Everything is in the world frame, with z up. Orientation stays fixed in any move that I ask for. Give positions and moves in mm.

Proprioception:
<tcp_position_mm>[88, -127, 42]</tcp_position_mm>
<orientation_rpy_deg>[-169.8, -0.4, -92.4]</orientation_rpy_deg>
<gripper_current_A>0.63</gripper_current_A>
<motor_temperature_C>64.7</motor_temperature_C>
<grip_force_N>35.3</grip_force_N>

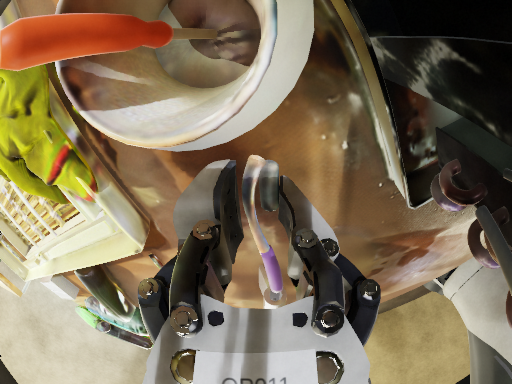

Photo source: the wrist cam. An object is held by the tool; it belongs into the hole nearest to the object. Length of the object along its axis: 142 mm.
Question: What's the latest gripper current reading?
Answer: 0.63 A
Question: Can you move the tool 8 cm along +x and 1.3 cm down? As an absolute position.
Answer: [168, -127, 29]
